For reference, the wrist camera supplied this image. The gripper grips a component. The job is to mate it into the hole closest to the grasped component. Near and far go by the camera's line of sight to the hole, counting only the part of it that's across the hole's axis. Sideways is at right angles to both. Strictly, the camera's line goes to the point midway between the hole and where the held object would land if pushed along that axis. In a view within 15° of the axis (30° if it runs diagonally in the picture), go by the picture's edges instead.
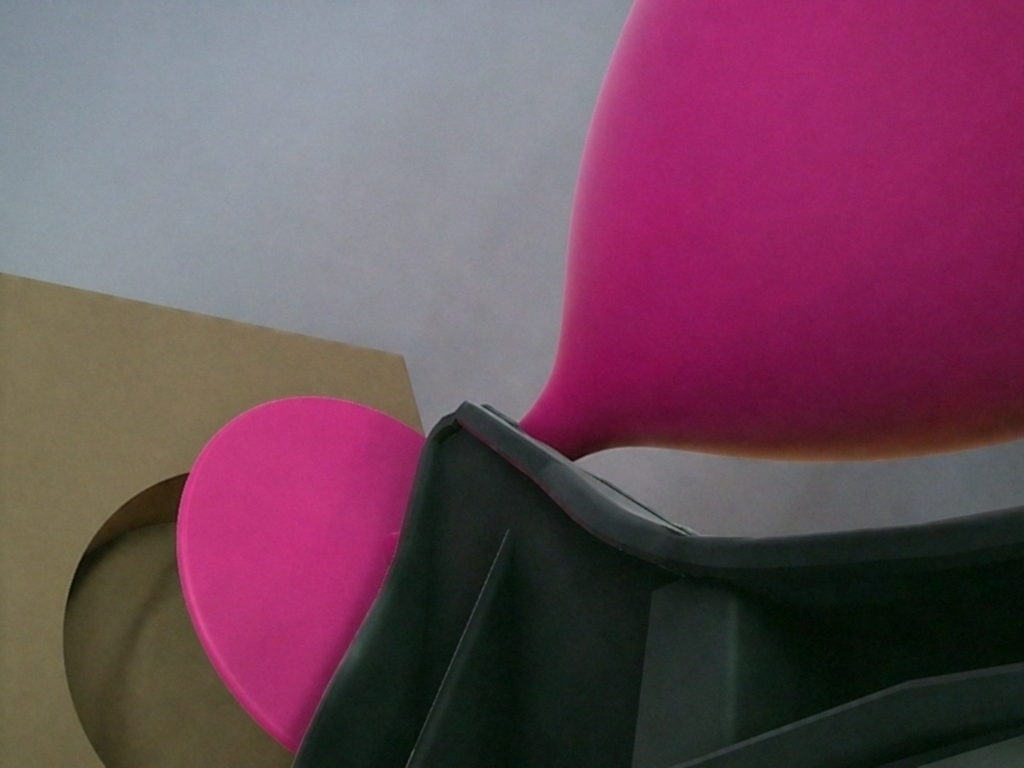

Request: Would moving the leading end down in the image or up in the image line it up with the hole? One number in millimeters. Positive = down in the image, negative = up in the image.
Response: -3.7
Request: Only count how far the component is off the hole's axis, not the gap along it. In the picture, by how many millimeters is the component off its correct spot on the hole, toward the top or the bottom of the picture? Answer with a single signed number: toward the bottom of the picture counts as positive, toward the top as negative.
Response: +3.7 mm
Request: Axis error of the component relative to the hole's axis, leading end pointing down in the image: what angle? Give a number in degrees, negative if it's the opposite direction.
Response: 0.0
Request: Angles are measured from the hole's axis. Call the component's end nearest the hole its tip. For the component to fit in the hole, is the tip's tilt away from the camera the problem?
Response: No
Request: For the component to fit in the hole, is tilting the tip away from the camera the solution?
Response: Yes
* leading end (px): (377, 577)
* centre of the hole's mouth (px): (271, 640)
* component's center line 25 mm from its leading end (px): (463, 507)
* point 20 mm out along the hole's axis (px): (320, 598)
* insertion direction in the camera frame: [-0.61, 0.55, 0.57]
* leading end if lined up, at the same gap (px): (368, 558)
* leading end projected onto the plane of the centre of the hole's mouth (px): (279, 658)
